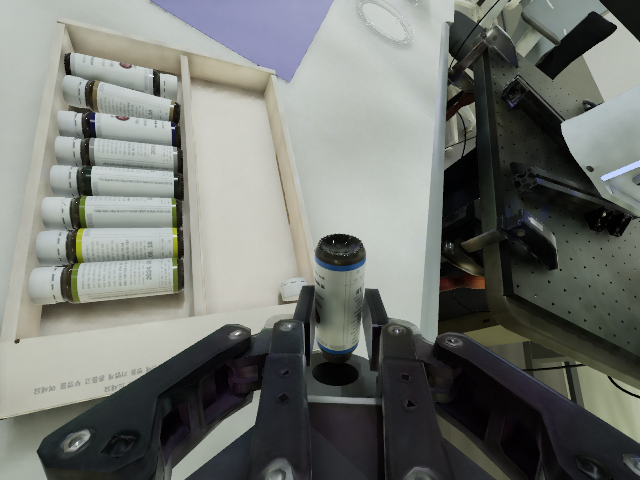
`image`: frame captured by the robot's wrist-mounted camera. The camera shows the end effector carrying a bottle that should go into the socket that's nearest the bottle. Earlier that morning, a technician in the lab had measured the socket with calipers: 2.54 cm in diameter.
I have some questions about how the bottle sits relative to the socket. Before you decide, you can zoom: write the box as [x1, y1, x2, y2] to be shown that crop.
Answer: [260, 210, 480, 430]
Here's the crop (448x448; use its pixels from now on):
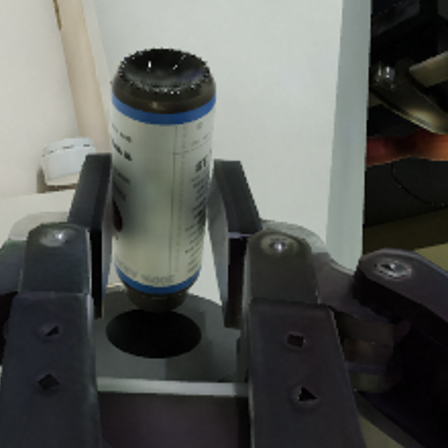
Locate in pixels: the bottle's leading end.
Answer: (156,285)
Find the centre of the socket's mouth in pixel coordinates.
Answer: (153,331)
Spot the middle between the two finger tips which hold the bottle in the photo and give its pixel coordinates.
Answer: (158,191)
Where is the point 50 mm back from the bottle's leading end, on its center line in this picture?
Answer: (161,141)
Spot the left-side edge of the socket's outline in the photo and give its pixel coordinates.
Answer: (105,329)
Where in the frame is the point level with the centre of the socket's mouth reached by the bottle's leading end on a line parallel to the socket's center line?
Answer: (156,314)
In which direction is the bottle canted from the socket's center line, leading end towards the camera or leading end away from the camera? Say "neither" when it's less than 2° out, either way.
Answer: away
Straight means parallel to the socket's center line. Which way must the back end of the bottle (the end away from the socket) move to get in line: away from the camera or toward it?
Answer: Away from the camera
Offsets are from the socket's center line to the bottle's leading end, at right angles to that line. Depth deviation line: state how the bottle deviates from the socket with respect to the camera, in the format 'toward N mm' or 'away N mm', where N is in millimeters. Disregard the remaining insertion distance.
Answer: away 9.4 mm
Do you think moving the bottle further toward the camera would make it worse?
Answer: No
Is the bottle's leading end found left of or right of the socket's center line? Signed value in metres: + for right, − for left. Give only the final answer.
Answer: 0.0007
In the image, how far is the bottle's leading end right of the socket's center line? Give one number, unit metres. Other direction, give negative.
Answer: 0.0007
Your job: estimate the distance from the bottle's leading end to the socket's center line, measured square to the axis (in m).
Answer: 0.0094 m
